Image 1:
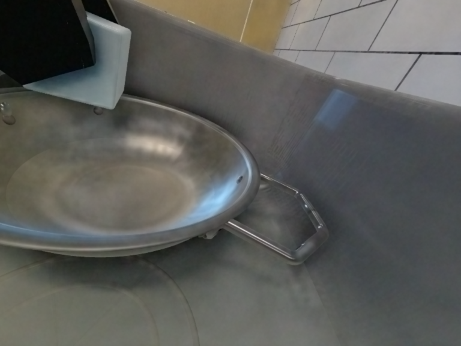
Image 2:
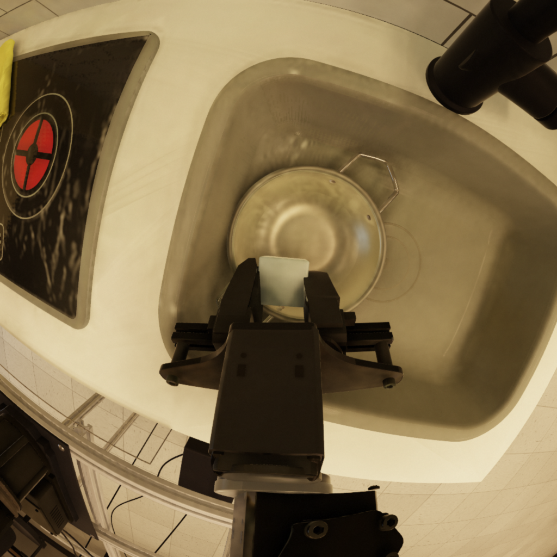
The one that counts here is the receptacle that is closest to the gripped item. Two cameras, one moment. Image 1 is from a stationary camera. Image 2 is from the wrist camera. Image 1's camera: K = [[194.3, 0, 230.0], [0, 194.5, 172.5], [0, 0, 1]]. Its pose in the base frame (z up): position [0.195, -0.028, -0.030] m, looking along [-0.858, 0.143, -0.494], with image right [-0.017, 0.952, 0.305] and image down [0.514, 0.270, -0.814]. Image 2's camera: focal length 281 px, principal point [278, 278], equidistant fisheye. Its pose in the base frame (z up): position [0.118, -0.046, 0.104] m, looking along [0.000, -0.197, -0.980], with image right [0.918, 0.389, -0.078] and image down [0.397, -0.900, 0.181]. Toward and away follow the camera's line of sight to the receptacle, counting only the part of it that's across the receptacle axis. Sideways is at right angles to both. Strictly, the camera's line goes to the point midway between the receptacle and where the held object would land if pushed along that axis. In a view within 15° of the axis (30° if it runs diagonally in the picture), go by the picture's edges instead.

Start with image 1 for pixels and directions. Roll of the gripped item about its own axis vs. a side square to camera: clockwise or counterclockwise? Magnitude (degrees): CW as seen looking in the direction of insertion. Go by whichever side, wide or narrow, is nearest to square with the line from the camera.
clockwise, 13°

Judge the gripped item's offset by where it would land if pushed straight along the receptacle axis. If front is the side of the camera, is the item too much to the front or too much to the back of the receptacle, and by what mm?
Too much to the back, 14.2 mm.

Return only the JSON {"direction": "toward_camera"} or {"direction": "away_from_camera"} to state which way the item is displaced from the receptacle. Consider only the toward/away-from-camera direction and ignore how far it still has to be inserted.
{"direction": "away_from_camera"}

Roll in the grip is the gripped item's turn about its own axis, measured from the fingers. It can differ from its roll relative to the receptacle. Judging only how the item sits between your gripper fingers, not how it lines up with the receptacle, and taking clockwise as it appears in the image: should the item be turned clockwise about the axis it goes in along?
No

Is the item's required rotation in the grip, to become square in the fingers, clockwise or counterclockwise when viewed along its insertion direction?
Counterclockwise

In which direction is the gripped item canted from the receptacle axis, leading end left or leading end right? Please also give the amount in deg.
left, 4°
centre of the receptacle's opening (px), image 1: [136, 133]
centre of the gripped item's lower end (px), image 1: [82, 90]
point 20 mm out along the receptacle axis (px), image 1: [140, 77]
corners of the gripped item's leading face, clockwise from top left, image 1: [19, 88], [53, 71], [123, 92], [115, 111]
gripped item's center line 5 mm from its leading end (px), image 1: [82, 76]
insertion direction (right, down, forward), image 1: [-0.31, 0.81, 0.49]
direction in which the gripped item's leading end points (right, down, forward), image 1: [-0.37, 0.80, 0.47]
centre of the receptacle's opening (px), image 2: [306, 245]
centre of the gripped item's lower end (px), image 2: [284, 277]
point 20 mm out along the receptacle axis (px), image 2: [307, 248]
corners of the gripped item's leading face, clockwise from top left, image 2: [264, 255], [307, 258], [304, 298], [262, 295]
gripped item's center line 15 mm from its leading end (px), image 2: [283, 280]
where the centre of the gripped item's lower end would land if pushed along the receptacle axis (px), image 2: [285, 274]
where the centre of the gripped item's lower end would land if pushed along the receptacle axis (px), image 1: [84, 112]

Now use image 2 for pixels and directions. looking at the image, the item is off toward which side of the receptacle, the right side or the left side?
the left side
